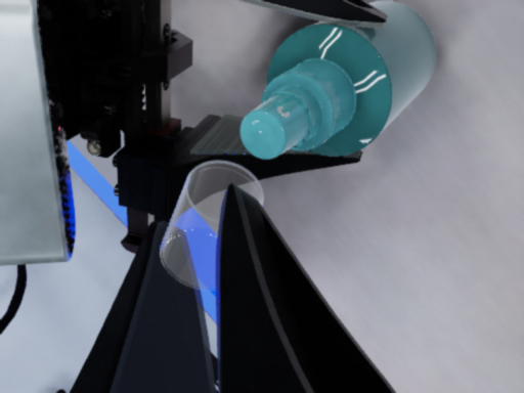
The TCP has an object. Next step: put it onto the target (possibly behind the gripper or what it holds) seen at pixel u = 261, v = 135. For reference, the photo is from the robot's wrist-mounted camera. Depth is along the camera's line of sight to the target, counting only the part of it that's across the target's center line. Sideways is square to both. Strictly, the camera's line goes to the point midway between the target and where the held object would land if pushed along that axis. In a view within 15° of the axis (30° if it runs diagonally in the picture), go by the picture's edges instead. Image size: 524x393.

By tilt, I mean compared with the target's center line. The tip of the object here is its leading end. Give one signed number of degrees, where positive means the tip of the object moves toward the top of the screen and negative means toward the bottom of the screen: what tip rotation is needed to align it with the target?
-21
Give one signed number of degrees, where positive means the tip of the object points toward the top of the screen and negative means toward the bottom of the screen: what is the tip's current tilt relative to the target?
21
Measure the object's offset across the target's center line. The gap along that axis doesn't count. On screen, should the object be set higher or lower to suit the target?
higher
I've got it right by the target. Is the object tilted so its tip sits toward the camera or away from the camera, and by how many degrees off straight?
Tip away from the camera, 7°
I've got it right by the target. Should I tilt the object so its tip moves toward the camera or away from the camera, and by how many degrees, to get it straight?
Tip toward the camera, 7°
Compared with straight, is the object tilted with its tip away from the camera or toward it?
It's tilted with its tip away from the camera.
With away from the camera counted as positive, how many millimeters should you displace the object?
-5.7 mm
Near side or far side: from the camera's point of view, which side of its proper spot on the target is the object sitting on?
Far side
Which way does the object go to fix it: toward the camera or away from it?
Toward the camera, 5.7 mm.
